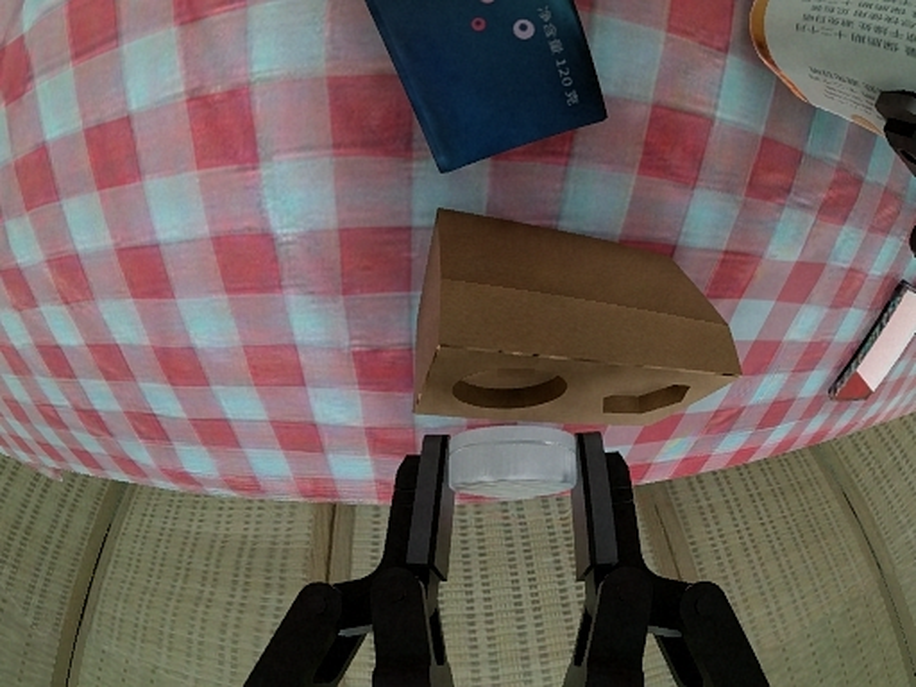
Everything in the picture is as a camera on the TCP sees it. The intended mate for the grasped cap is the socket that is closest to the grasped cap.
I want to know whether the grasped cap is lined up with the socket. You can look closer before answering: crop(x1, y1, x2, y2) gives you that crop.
crop(370, 250, 670, 550)
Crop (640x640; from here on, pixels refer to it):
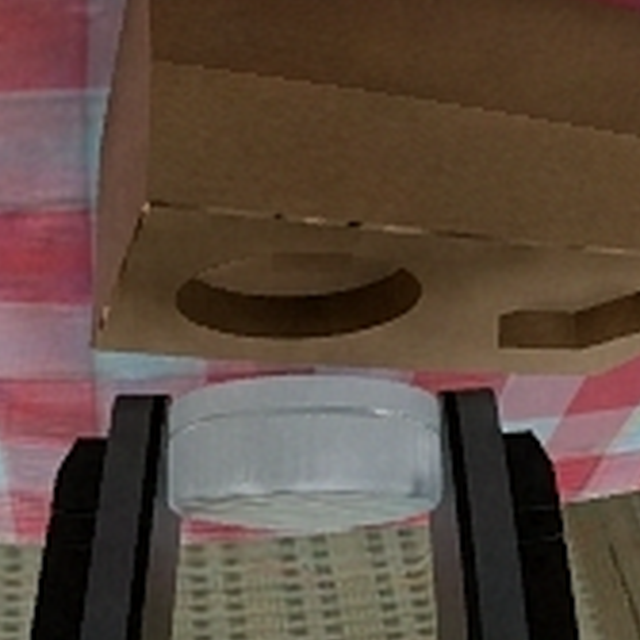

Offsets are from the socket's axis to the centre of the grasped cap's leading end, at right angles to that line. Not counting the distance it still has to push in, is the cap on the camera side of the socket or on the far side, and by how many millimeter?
On the camera side, 14.0 mm.

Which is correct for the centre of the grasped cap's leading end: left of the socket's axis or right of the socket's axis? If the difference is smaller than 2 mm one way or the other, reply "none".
none

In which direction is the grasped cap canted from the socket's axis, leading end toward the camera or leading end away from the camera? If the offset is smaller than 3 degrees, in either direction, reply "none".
none

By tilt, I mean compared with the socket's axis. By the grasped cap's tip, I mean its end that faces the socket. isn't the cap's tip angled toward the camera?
no

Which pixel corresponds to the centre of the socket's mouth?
(298, 301)

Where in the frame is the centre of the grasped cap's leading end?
(304, 413)

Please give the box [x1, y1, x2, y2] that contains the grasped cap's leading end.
[170, 373, 439, 442]

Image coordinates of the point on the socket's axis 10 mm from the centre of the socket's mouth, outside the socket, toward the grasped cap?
(300, 363)

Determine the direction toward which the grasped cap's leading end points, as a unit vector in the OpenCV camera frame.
[0.04, -0.88, 0.48]

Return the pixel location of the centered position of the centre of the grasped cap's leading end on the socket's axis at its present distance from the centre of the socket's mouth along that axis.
(302, 434)

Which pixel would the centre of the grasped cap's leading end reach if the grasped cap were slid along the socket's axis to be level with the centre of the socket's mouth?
(299, 267)

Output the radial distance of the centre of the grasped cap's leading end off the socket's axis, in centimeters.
1.40 cm
